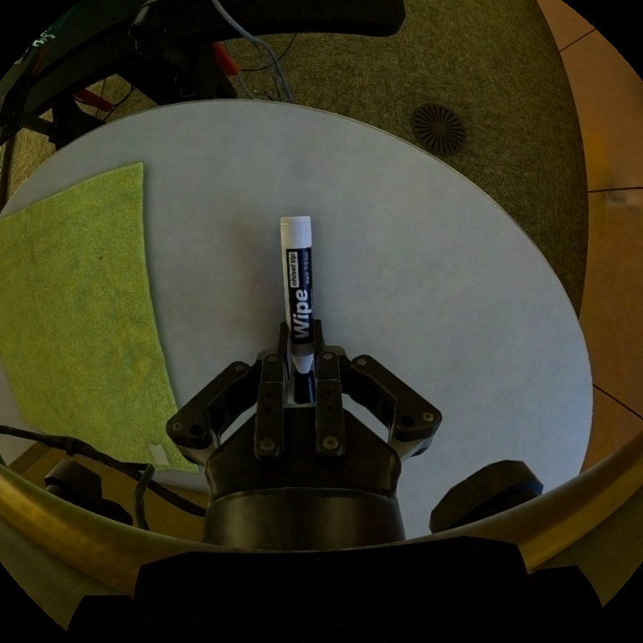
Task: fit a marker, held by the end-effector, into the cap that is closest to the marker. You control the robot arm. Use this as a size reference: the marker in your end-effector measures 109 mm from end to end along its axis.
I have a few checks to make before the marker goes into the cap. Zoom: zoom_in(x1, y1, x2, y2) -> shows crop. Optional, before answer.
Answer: zoom_in(270, 300, 370, 400)
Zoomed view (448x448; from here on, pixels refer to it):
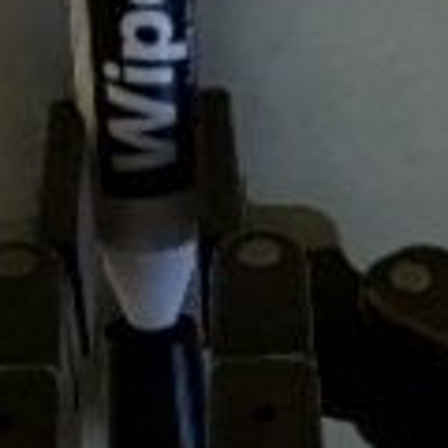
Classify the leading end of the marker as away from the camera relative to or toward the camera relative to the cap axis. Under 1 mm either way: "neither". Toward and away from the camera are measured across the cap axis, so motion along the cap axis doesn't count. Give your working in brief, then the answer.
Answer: Leading end at (152, 316), cap at (151, 328)
Gap along the axis ≈ 3.7 mm
Pushed straight in, it lands at (154, 336)
Its miss has a component of 8.1 px toward the camera
Scale that way ≈ 2.56 px/mm
Offset = 8.1 / 2.56 = 3.2 mm
Answer: toward
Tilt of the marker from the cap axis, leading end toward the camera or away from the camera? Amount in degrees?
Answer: 7° away
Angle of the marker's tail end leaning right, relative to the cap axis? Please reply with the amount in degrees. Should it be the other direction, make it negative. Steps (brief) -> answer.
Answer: Leading end at (152, 316)
50 mm back along its center line: (134, 29)
If it were straight, that would be at (131, 19)
The difference has a component of 2.6 px right
At about 6.6 px/mm, that's 2.6 / 6.6 = 0.4 mm
Its tail end leans asin(0.4 / 50) = 0° that way
Answer: 0
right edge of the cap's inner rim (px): (194, 325)
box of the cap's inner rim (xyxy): [108, 310, 194, 348]
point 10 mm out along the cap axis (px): (147, 274)
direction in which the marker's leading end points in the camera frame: [0.03, 0.93, 0.37]
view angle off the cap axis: 65°
